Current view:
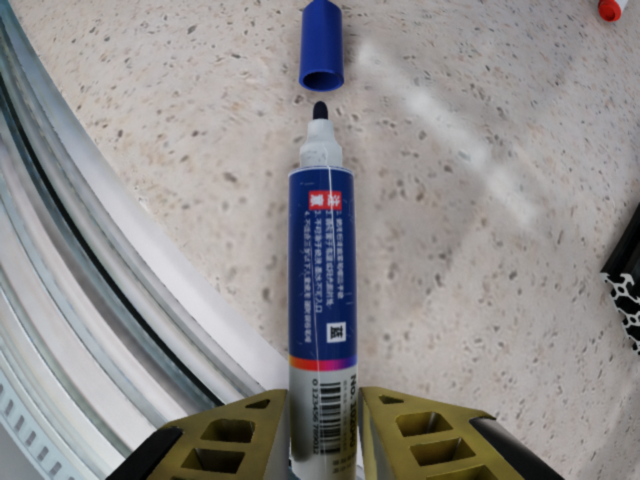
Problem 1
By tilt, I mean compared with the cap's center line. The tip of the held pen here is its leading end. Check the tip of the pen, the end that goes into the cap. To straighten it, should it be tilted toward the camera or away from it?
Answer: Toward the camera
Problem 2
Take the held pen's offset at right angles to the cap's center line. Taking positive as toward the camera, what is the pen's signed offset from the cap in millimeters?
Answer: +8.2 mm
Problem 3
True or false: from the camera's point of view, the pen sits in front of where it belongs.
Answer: True
